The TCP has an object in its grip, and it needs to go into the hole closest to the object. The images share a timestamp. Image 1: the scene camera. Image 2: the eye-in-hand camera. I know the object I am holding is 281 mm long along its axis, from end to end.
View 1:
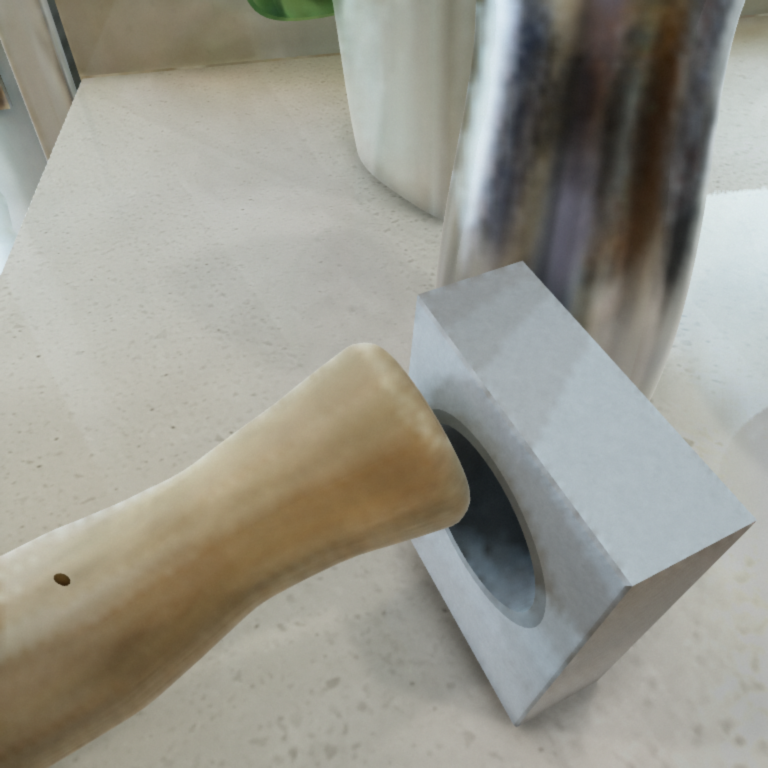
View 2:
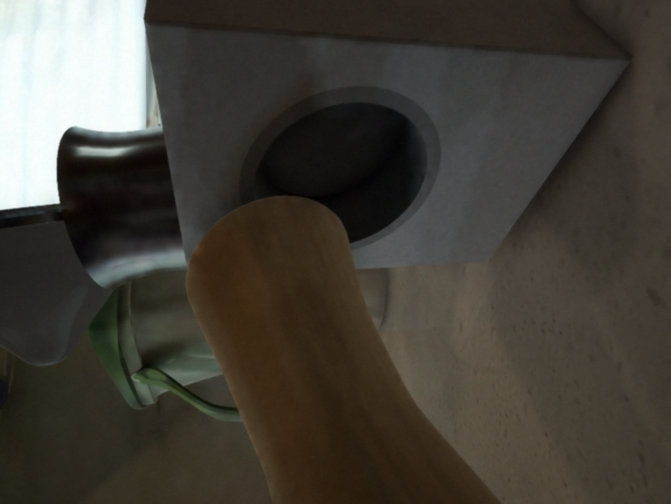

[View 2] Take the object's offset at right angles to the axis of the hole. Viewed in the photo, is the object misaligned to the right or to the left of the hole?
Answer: Left
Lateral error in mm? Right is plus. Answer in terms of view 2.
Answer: -21.8 mm
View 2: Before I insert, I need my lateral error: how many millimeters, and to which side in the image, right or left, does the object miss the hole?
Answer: 21.8 mm, left
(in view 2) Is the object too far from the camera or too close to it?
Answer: Too far from the camera, by 13.7 mm.
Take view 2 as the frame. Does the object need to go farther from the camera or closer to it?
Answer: Closer to the camera, by 13.7 mm.
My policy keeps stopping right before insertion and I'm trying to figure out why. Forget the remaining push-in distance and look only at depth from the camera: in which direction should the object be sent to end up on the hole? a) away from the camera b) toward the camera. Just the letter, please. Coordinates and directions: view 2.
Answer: b
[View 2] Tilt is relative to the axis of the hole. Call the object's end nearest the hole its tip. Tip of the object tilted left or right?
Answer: Left
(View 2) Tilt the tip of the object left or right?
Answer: Right
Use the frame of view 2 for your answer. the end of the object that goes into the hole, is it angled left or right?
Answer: left
